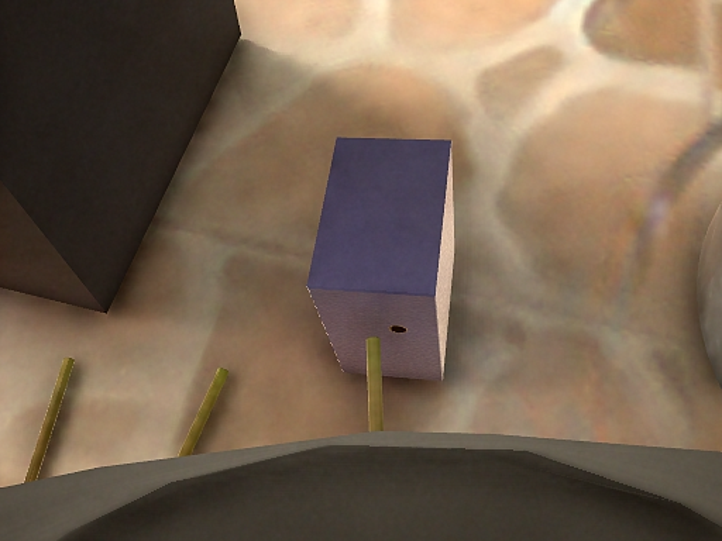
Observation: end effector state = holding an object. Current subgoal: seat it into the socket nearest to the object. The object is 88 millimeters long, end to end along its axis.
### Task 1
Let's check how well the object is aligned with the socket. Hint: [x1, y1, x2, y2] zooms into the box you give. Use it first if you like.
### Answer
[290, 270, 490, 470]
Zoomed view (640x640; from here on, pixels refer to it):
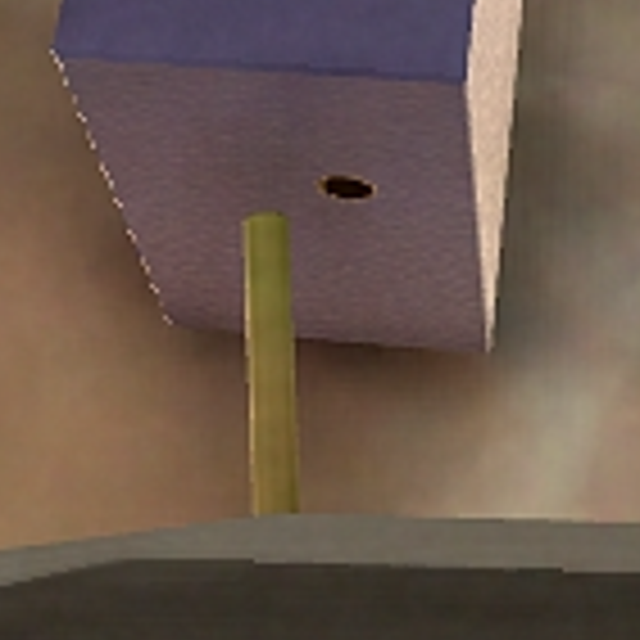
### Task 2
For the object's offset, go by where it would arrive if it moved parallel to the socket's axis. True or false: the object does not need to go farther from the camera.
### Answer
False
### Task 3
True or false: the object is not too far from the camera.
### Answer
True
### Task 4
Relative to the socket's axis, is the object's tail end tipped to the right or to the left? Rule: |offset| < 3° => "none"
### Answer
right
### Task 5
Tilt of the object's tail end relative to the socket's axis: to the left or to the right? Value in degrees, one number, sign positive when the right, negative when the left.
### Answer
+9
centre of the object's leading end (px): (266, 220)
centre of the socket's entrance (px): (346, 188)
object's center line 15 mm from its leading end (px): (270, 390)
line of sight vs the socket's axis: 66°
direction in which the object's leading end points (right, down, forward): [-0.01, -0.88, 0.47]
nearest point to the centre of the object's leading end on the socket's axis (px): (338, 251)
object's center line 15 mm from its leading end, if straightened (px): (241, 388)
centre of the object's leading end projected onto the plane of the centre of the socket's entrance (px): (275, 156)
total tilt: 9°
